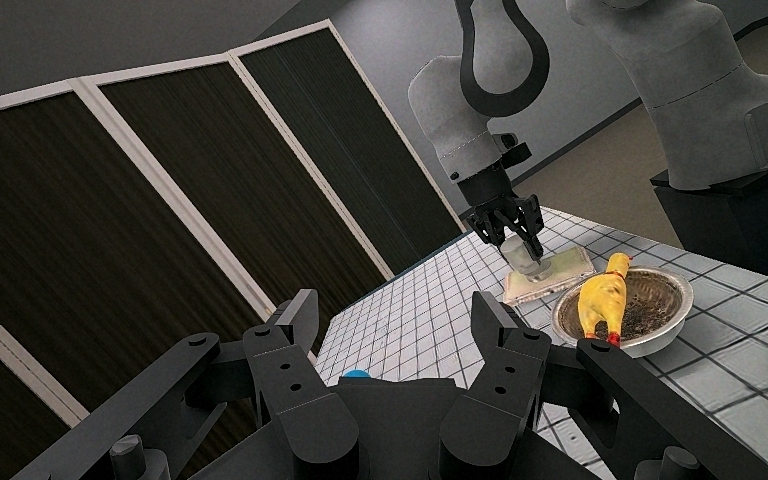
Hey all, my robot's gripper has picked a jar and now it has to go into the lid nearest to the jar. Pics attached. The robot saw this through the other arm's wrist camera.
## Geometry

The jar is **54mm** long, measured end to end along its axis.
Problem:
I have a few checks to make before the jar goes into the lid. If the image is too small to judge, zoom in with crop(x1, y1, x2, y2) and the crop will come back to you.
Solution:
crop(480, 220, 580, 320)
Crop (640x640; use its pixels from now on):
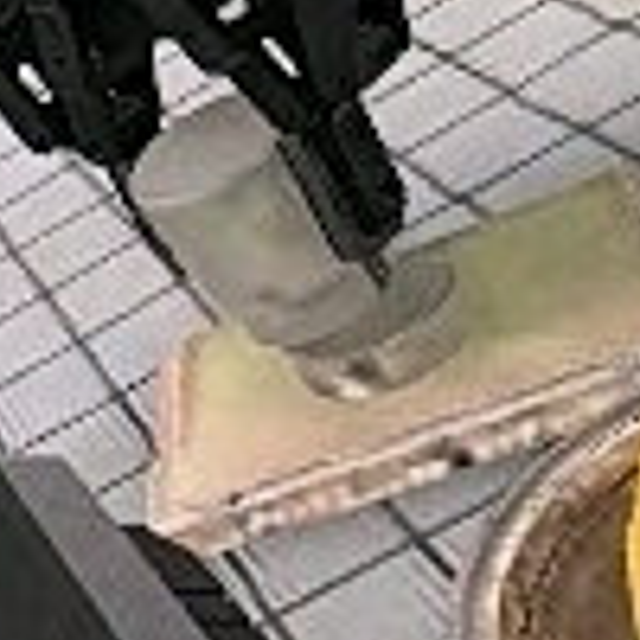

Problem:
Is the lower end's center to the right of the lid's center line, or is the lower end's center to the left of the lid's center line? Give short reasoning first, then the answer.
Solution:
Lower end at [317, 293], lid at [365, 306]
Gap along the axis ≈ 5.6 mm
Pushed straight in, it lands at [327, 310]
Its miss has a component of 34.0 px left
Scale that way ≈ 4.02 px/mm
Offset = 34.0 / 4.02 = 8.5 mm
Final answer: left

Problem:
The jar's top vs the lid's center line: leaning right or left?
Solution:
left
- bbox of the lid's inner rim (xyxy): [286, 257, 446, 357]
